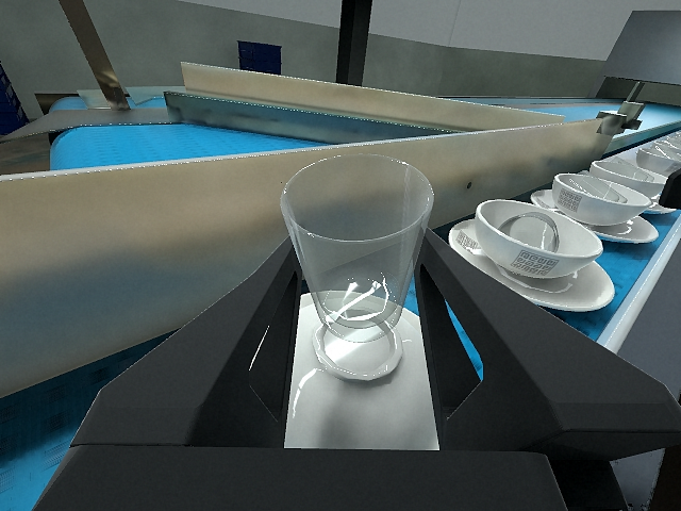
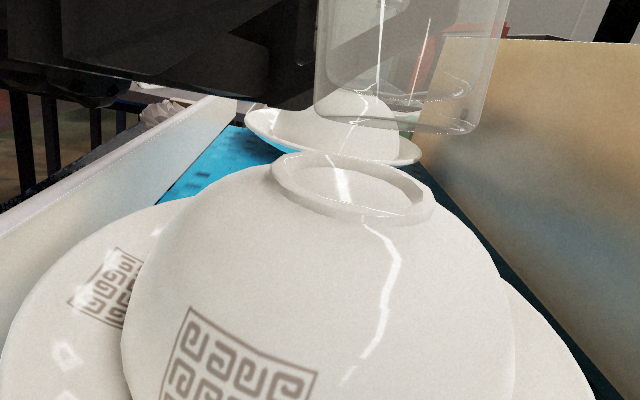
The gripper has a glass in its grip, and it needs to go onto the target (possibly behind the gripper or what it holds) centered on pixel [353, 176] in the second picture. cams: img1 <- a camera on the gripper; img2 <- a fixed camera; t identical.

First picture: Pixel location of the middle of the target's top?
(357, 337)

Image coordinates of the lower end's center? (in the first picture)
(359, 306)

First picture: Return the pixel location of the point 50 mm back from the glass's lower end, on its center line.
(357, 229)

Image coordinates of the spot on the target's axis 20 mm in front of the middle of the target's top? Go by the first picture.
(363, 309)

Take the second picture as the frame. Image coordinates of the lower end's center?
(391, 126)

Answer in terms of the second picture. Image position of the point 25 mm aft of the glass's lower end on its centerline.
(406, 22)

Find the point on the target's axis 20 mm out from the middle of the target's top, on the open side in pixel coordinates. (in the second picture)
(371, 103)

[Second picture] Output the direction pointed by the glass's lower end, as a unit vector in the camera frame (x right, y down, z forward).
[-0.12, 0.98, 0.15]

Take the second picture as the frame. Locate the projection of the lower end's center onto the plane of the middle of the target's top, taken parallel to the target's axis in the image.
(375, 184)

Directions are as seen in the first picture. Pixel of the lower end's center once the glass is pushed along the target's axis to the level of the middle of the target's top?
(354, 327)

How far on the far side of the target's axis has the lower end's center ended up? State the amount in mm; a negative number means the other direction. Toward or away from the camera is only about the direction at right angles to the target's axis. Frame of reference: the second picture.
-1.7

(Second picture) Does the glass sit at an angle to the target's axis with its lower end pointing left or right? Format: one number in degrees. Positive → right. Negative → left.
6

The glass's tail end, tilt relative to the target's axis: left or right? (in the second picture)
Left

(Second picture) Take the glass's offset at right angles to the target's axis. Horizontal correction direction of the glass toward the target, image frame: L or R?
L

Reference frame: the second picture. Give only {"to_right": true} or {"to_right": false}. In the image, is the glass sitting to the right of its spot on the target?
{"to_right": true}

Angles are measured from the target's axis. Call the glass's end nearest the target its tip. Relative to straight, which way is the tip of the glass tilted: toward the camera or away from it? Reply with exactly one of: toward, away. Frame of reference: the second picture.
toward

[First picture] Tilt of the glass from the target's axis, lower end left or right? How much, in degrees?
Right, 7 deg

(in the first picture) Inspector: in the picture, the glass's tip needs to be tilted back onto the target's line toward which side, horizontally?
Left
